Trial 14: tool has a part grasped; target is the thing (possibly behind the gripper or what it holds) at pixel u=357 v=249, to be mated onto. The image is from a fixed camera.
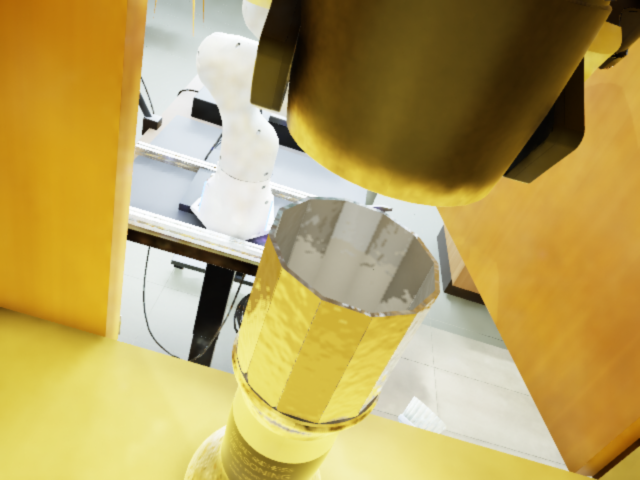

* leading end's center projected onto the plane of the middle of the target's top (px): [346, 248]
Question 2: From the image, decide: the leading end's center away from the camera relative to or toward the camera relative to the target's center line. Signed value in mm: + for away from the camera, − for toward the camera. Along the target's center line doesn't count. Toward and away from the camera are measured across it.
-1
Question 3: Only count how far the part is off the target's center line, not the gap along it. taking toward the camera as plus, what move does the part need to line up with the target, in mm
-1 mm
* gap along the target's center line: 32 mm
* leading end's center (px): [389, 146]
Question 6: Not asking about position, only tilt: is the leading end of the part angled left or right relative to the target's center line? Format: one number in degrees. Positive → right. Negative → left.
1
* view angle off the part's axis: 67°
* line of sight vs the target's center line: 55°
